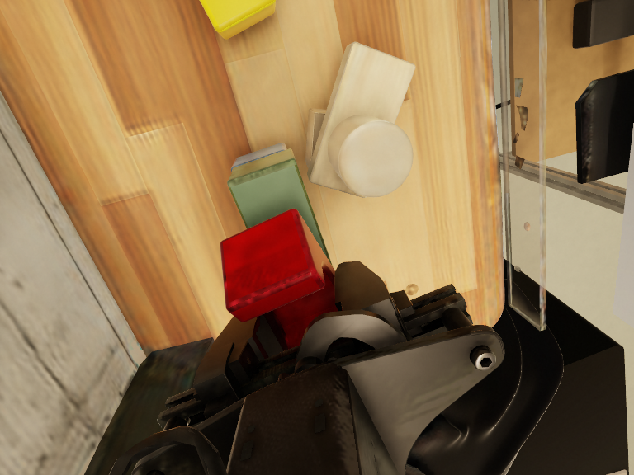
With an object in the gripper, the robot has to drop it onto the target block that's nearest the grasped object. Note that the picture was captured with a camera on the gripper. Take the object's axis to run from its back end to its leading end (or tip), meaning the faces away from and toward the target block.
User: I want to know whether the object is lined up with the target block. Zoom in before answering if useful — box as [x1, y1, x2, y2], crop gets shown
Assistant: [130, 140, 430, 440]
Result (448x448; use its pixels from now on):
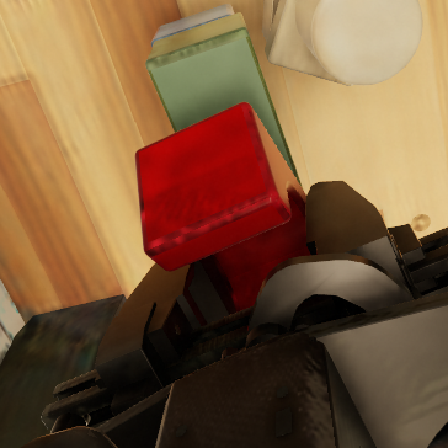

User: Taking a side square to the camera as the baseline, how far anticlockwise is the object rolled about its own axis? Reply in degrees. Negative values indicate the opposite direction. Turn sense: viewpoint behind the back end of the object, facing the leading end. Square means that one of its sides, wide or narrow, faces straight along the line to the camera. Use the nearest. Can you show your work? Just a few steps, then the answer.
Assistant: Across its leading end, its midline runs from (191, 211) to (290, 167)
Square to the camera, that would run from (186, 203) to (293, 176)
So it's rolled about 15° anticlockwise
Answer: 15

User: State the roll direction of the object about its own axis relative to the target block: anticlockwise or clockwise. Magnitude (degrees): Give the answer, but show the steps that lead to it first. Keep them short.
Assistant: Across its leading end, its midline runs from (191, 211) to (290, 167)
Matched to the target block, that would run from (188, 207) to (292, 171)
So it's rolled about 7° anticlockwise
Answer: Anticlockwise, 7 degrees

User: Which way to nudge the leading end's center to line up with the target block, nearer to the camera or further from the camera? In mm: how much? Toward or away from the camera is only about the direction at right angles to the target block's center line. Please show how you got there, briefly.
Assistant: Leading end at (240, 189), target block at (232, 142)
Gap along the axis ≈ 17.2 mm
Pushed straight on, it lands at (237, 163)
Its miss has a component of 21.8 px further from the camera
Scale that way ≈ 3.12 px/mm
Offset = 21.8 / 3.12 = 7.0 mm
Answer: Nearer, 7.0 mm

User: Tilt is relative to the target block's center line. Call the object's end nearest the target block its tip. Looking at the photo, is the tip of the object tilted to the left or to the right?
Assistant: To the left.

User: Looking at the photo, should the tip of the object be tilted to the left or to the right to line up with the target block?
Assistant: To the right.

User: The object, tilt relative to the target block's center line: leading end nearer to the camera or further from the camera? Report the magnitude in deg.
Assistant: Nearer, 25 degrees

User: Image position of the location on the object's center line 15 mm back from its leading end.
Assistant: (251, 235)

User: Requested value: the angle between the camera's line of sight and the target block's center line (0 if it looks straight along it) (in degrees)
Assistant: 22 degrees

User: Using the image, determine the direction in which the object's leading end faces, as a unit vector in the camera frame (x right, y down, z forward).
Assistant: [-0.24, -0.71, 0.66]
